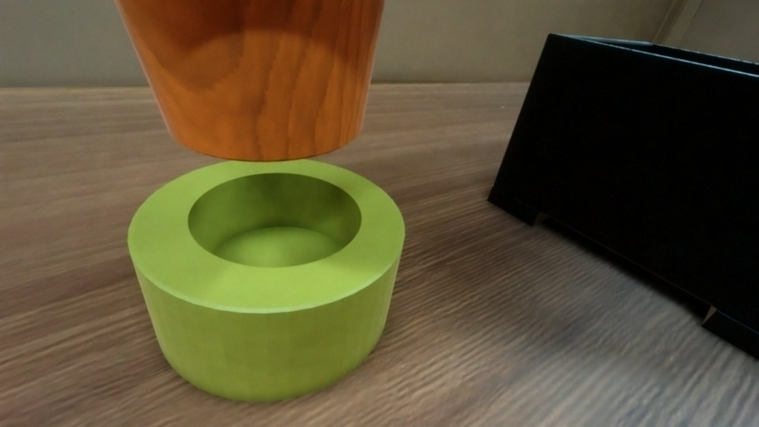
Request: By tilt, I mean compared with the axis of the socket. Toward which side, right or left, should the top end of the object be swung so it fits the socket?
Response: right

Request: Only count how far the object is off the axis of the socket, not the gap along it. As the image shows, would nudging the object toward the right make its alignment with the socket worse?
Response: No

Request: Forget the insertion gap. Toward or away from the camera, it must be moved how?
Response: Away from the camera

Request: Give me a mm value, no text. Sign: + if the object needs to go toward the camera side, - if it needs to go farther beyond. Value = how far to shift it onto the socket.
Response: -6.4

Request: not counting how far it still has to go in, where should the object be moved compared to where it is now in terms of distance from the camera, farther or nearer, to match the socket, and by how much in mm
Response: farther, 6.4 mm
